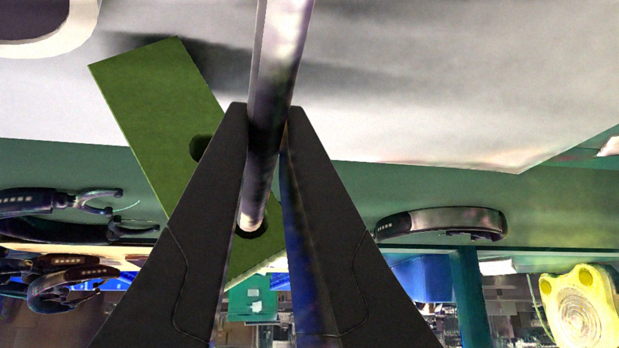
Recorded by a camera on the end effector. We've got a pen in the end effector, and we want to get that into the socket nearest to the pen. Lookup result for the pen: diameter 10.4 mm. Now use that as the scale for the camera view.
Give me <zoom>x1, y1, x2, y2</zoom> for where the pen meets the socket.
<zoom>210, 180, 320, 290</zoom>
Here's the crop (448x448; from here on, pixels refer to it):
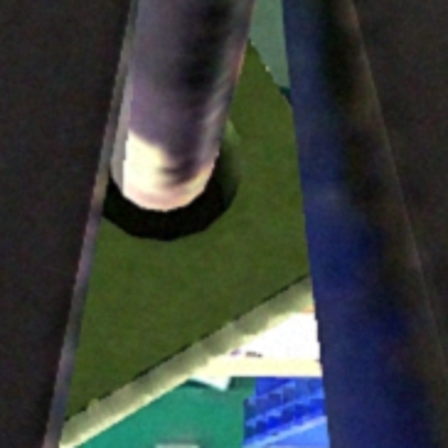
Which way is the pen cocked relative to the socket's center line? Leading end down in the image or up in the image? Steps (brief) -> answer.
Leading end at (160, 166)
30 mm back along its center line: (183, 36)
If it were straight, that would be at (179, 71)
The difference has a component of 36.4 px up in the image
At about 12.11 px/mm, that's 36.4 / 12.11 = 3.0 mm
Its rear end leans asin(3.0 / 30) = 6° that way, so its leading end points down in the image
=> Down
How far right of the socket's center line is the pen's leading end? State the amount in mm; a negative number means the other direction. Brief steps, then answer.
Leading end at (160, 166), socket at (163, 162)
Gap along the axis ≈ 8.0 mm
Pushed straight in, it lands at (157, 186)
Its miss has a component of 5.4 px left
Scale that way ≈ 10.05 px/mm
Offset = 5.4 / 10.05 = 0.5 mm
=> -0.5
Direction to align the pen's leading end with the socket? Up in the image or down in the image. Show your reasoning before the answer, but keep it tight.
Leading end at (160, 166), socket at (163, 162)
Gap along the axis ≈ 8.0 mm
Pushed straight in, it lands at (157, 186)
Its miss has a component of 24.7 px down in the image
Scale that way ≈ 9.74 px/mm
Offset = 24.7 / 9.74 = 2.5 mm
=> Up
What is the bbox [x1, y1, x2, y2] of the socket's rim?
[83, 86, 243, 240]
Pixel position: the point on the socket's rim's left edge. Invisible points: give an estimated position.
(82, 158)
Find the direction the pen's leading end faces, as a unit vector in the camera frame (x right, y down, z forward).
[-0.19, 0.45, 0.87]
